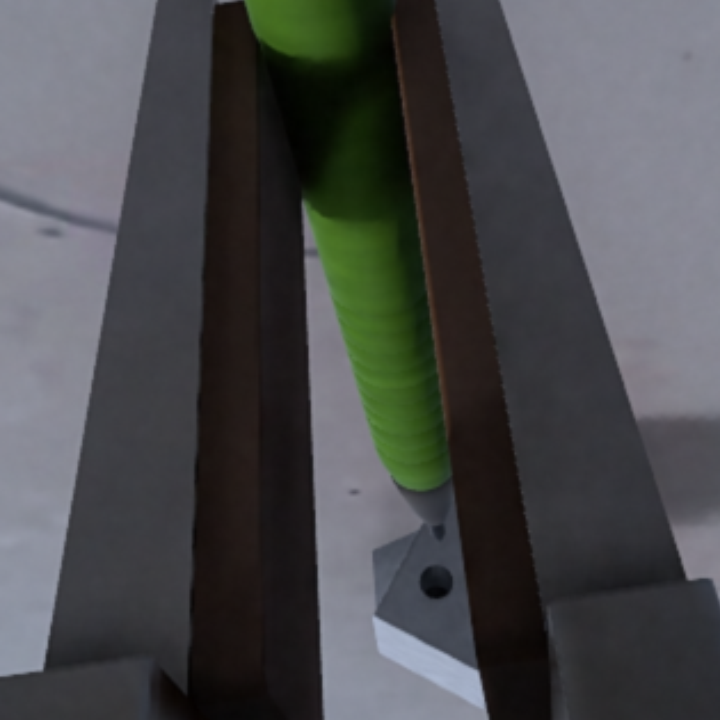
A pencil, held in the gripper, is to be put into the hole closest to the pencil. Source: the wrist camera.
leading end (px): (440, 540)
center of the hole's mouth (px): (436, 581)
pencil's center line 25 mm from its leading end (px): (421, 448)
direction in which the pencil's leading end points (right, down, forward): [0.09, 0.62, 0.78]
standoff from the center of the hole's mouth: 25 mm
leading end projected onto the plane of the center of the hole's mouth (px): (440, 598)
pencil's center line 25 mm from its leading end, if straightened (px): (440, 464)
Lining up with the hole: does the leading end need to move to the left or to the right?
left
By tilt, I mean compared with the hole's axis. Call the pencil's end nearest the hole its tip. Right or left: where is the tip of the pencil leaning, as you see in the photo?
right
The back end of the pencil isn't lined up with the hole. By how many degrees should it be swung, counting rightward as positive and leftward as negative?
+5°
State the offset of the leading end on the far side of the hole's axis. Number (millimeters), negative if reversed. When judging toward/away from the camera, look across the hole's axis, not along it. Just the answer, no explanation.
-2
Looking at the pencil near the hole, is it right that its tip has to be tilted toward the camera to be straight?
No
